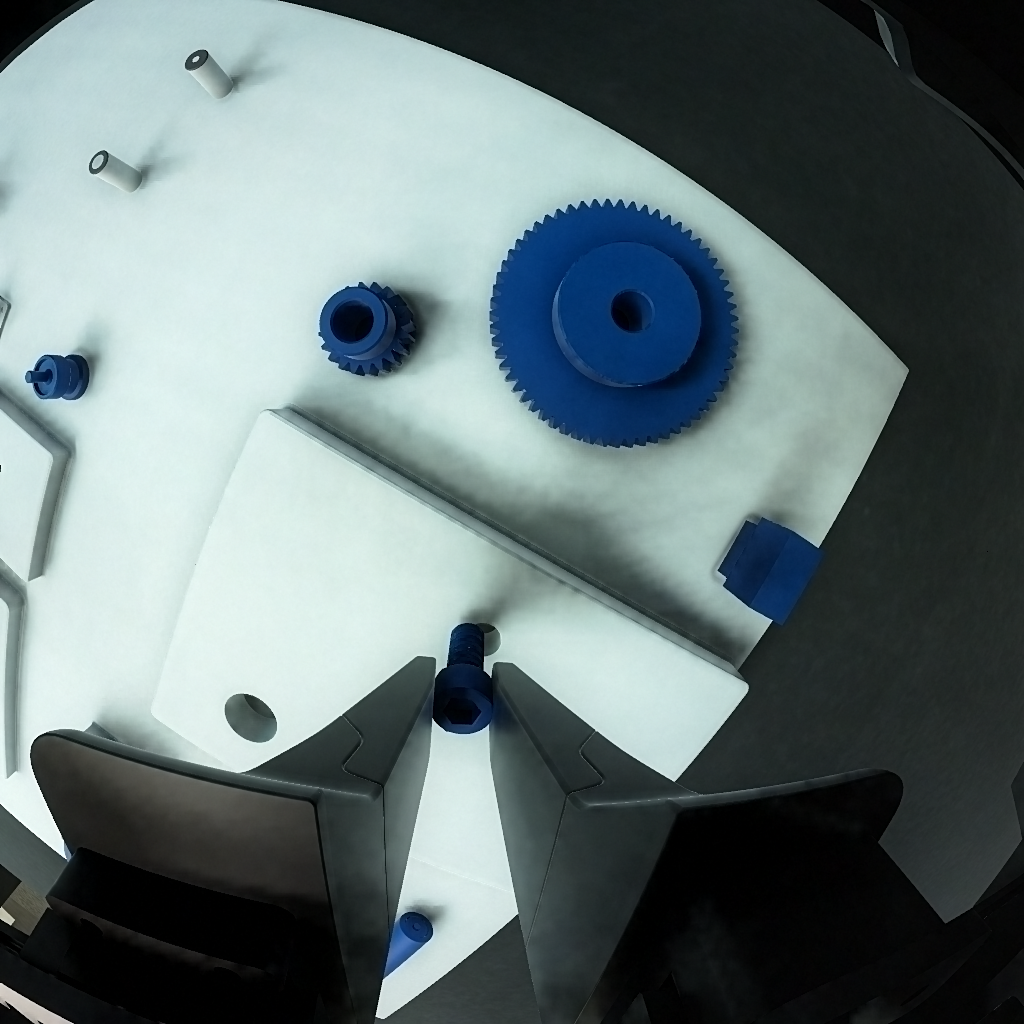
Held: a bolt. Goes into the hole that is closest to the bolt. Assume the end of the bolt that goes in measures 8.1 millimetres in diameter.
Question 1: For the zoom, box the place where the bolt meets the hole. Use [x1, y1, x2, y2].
[380, 580, 540, 740]
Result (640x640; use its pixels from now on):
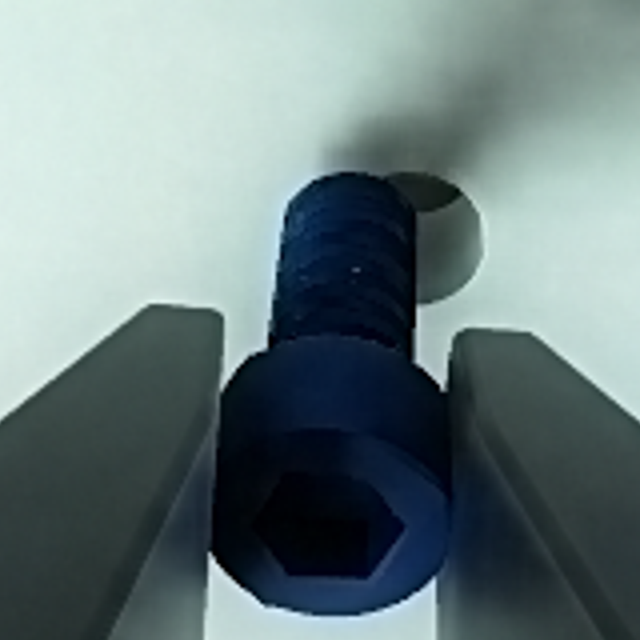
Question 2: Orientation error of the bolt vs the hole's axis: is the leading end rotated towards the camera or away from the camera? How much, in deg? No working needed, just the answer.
towards, 8°
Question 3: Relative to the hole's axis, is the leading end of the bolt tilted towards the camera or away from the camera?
towards
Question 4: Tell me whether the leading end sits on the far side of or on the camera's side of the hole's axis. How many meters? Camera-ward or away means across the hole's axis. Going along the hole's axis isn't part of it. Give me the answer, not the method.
camera's side, 0.0023 m
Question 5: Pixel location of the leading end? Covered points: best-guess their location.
(350, 223)
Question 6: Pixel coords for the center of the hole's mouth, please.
(411, 240)
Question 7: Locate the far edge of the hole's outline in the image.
(407, 305)
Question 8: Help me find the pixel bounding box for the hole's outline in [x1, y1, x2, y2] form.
[338, 174, 483, 304]
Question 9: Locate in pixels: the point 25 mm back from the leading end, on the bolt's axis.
(330, 485)
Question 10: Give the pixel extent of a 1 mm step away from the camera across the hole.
14.5
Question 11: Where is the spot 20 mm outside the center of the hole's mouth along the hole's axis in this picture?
(407, 397)
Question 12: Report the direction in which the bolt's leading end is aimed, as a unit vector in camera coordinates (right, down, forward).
[-0.03, -0.32, 0.95]
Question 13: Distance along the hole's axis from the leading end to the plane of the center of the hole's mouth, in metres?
0.0029 m
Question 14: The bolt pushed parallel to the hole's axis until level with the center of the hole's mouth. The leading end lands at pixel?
(352, 203)
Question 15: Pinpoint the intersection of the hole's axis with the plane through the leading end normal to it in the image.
(410, 260)
